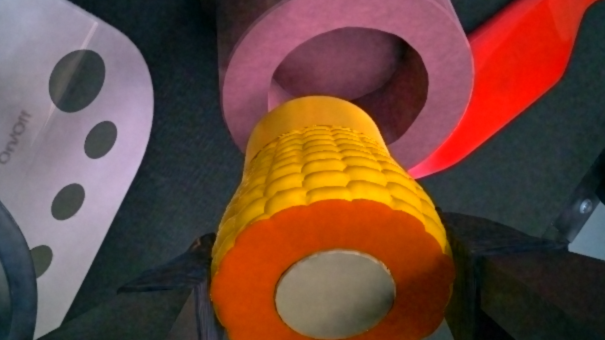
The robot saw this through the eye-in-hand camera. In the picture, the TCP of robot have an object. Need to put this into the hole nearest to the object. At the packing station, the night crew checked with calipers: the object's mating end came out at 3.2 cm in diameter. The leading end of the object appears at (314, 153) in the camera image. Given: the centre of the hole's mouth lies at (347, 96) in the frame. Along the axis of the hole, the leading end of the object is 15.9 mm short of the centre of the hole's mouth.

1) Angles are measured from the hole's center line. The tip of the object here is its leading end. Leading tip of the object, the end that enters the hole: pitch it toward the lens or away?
Toward the lens
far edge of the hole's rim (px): (358, 157)
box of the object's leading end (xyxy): [246, 93, 382, 206]
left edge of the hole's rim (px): (268, 112)
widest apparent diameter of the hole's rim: 163 px
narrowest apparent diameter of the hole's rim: 128 px
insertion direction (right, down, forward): [-0.07, -0.67, 0.74]
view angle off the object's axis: 35 degrees
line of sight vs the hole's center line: 37 degrees
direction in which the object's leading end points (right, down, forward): [-0.04, -0.60, 0.80]
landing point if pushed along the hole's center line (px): (305, 103)
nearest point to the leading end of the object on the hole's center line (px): (359, 145)
